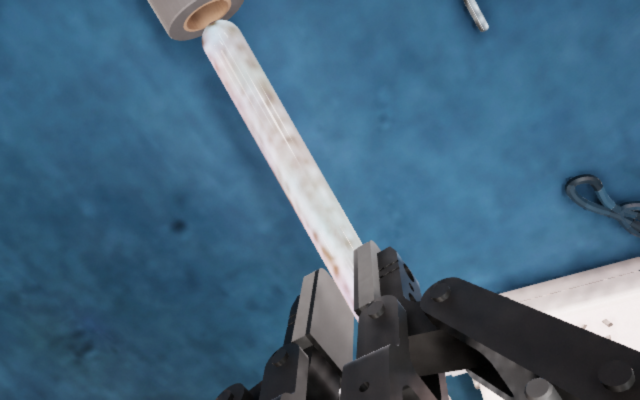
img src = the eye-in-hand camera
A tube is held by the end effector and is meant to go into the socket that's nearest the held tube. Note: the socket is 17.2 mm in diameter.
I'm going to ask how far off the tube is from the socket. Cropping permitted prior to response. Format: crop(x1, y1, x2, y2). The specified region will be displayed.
crop(100, 0, 310, 210)
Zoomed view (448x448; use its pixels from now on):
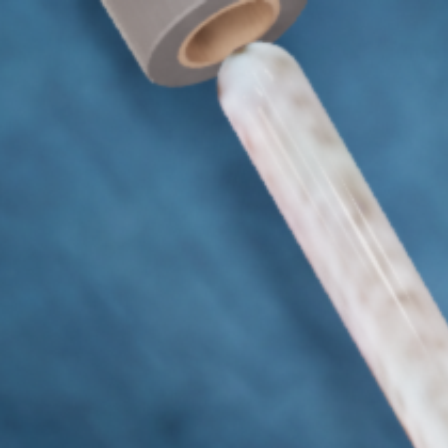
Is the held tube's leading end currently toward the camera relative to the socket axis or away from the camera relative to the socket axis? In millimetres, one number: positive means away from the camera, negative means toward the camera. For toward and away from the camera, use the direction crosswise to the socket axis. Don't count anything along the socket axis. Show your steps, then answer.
Leading end at [240, 51], socket at [229, 32]
Gap along the axis ≈ 2.6 mm
Pushed straight in, it lands at [232, 38]
Its miss has a component of 6.3 px away from the camera
Scale that way ≈ 2.29 px/mm
Offset = 6.3 / 2.29 = 2.8 mm
=> 2.8
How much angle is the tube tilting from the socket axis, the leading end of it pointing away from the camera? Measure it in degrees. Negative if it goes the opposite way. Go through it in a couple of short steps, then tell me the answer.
If it were straight, the tube would be seen about 70° from end-on
It's seen about 65° from end-on
Its rear end leans 70 - 65 = 5° toward the camera, so its leading end points away from the camera
=> 5
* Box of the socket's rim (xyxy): [184, 0, 273, 63]
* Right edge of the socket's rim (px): [273, 6]
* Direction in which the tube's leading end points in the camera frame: [-0.49, -0.87, 0.06]
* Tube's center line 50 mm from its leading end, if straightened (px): [390, 299]
